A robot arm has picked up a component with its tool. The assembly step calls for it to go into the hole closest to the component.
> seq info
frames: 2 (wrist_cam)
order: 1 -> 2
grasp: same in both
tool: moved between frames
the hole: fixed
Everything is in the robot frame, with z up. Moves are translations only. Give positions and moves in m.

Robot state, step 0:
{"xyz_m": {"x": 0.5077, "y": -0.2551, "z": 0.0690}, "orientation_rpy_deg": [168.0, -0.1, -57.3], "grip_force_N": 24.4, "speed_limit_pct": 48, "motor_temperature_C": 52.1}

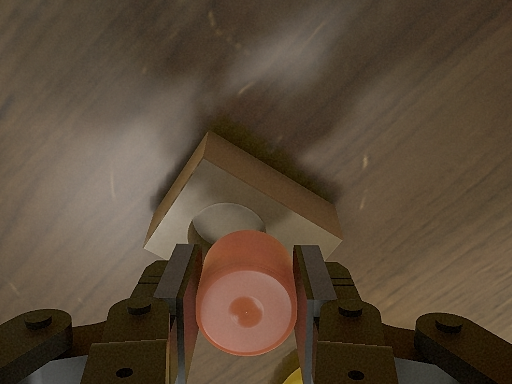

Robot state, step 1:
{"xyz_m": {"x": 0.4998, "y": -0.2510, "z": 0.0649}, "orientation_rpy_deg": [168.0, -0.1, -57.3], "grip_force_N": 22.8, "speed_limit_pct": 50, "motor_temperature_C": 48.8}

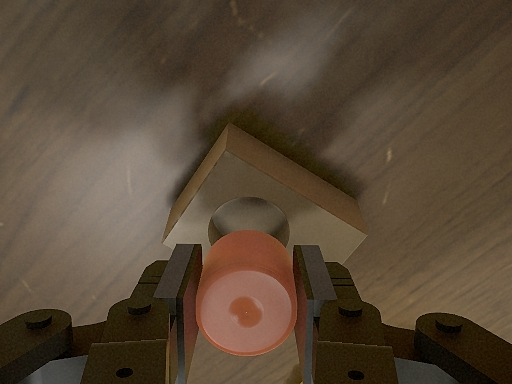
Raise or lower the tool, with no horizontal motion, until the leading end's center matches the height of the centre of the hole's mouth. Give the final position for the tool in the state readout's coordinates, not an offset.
{"x": 0.4998, "y": -0.2510, "z": 0.0390}
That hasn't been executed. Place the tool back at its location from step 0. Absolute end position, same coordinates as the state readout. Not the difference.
{"x": 0.5077, "y": -0.2551, "z": 0.0690}
